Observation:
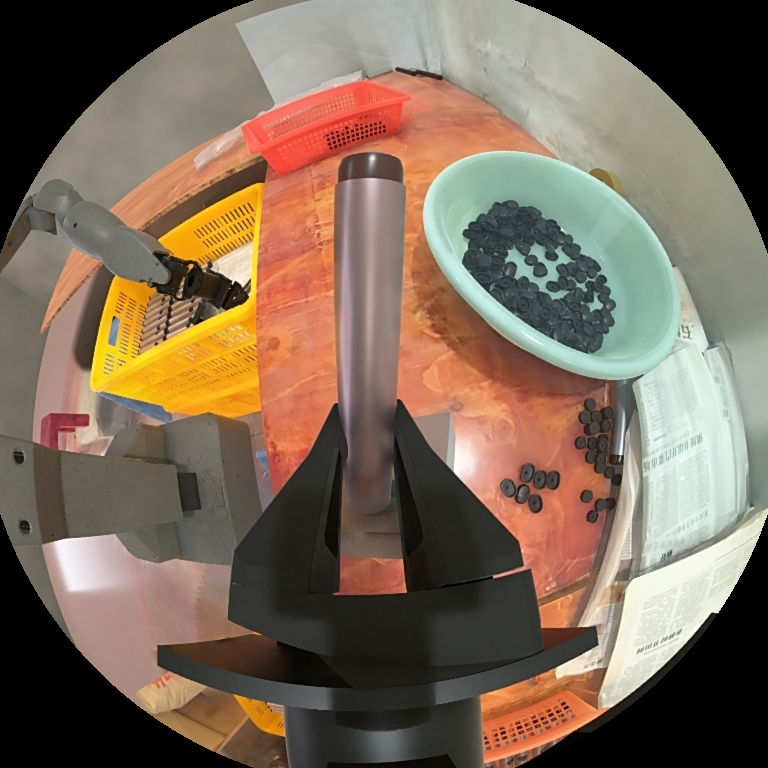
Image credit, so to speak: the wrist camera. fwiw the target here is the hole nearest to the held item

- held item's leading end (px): (368, 496)
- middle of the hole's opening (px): (381, 495)
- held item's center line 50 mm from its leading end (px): (367, 414)
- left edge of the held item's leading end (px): (346, 501)
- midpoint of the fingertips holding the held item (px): (367, 410)
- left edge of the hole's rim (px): (359, 505)
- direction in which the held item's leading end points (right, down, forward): [-0.03, 0.89, 0.45]
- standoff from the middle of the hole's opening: 6.1 mm
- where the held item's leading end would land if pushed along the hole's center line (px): (372, 504)
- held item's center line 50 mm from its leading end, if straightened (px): (331, 411)
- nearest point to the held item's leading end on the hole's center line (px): (378, 487)
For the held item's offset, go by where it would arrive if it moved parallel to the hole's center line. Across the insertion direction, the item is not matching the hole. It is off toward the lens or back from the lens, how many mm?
Toward the lens, 3.8 mm.
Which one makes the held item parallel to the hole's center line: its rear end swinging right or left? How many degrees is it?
left, 15°
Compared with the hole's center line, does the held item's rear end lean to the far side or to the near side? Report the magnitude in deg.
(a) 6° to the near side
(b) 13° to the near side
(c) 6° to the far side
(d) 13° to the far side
b
